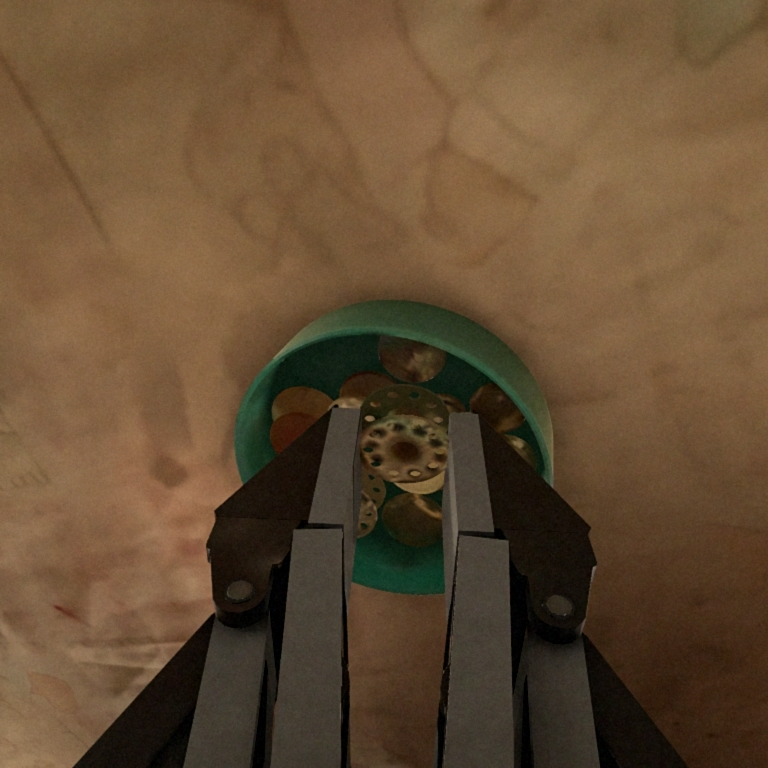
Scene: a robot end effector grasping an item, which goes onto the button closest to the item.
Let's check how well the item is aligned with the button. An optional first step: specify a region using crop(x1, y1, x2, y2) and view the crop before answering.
crop(250, 270, 500, 520)
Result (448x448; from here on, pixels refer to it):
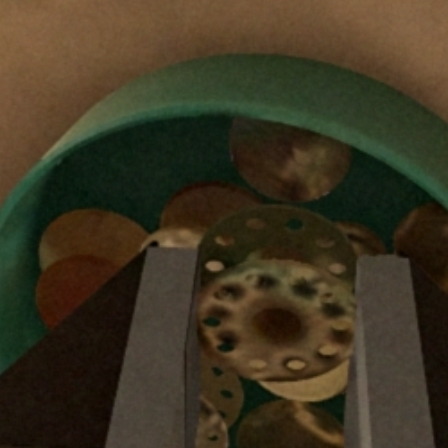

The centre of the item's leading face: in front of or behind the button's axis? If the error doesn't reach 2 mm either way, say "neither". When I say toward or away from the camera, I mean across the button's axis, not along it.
Behind

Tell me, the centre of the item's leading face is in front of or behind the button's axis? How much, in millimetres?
2.6 mm behind

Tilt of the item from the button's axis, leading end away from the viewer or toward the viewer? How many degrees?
5.0° toward

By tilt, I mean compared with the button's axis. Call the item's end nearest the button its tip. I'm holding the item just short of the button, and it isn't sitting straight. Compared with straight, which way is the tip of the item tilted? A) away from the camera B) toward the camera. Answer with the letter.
B

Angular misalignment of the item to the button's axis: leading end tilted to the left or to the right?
Left

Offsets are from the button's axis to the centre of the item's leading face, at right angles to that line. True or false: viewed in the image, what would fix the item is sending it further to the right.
False

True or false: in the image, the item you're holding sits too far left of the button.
False
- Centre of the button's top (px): (287, 151)
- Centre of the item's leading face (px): (275, 265)
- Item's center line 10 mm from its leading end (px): (273, 321)
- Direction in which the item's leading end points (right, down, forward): [0.05, -0.63, 0.77]
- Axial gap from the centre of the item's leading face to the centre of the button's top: 23.4 mm
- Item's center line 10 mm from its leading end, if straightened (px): (258, 310)
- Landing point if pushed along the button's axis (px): (309, 177)
